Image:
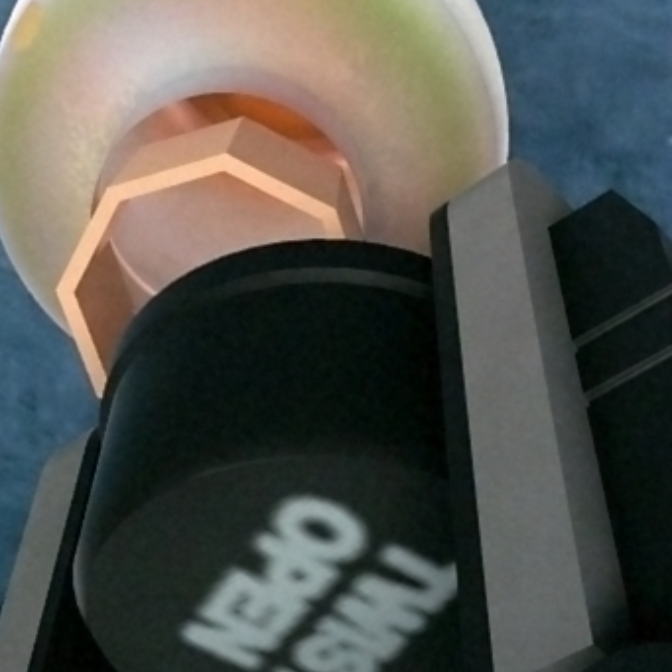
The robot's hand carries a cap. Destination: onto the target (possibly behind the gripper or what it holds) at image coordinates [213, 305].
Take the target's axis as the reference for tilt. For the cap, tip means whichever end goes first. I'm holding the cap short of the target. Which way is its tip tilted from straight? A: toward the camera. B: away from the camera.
A
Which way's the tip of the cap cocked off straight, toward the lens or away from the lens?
Toward
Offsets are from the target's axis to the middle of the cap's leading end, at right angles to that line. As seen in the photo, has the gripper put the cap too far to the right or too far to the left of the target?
It has put it too far to the right.
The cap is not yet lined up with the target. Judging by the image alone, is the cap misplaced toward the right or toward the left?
Toward the right
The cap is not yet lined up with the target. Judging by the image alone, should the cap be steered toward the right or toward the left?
Toward the left
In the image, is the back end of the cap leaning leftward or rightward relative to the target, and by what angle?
Rightward, 4°
